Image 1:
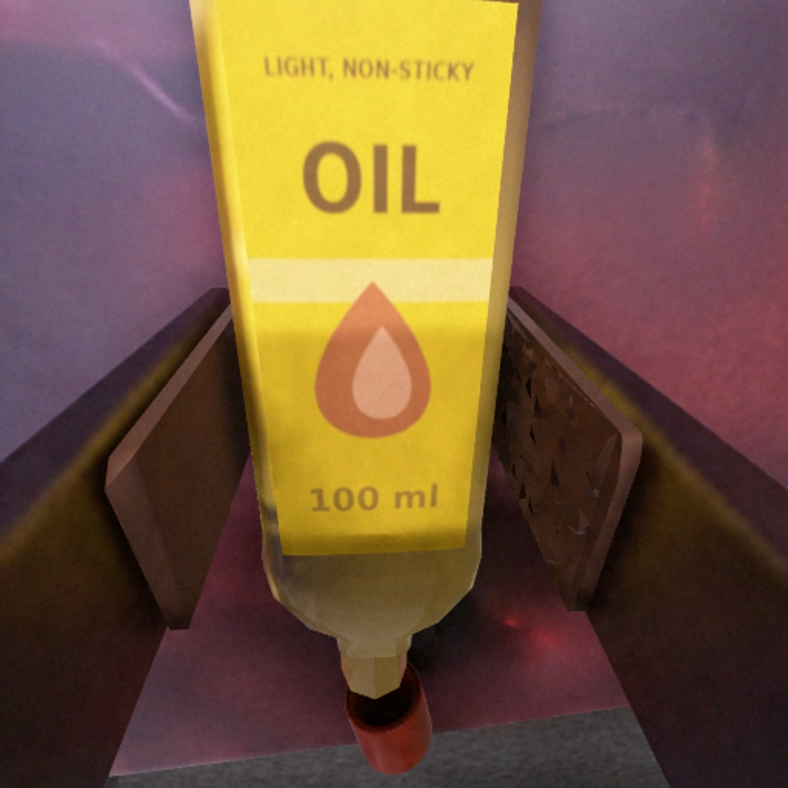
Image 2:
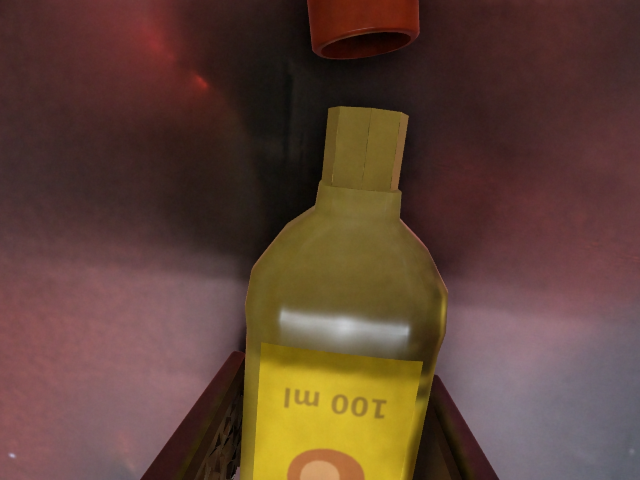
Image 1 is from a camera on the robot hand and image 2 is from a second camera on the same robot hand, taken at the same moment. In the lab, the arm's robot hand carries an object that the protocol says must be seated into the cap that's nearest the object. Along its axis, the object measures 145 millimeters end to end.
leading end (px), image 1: (374, 666)
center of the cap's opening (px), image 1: (382, 690)
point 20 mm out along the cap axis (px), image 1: (365, 639)
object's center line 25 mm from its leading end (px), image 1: (373, 591)
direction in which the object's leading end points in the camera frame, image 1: [-0.01, 0.91, 0.42]
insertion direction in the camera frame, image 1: [0.19, 0.89, 0.41]
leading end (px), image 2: (368, 111)
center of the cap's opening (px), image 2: (365, 46)
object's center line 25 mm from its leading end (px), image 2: (353, 233)
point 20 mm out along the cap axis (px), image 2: (372, 152)
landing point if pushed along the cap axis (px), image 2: (363, 44)
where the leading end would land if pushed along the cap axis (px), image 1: (384, 696)
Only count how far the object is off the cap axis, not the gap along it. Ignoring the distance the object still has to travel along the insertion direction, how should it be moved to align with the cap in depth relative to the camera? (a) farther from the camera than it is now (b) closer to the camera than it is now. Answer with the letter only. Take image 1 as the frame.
a
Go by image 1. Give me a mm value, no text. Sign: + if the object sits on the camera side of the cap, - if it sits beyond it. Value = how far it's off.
2
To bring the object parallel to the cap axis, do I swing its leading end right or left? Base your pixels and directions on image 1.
right
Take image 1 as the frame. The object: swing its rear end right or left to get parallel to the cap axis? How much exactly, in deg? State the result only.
11.2 deg left
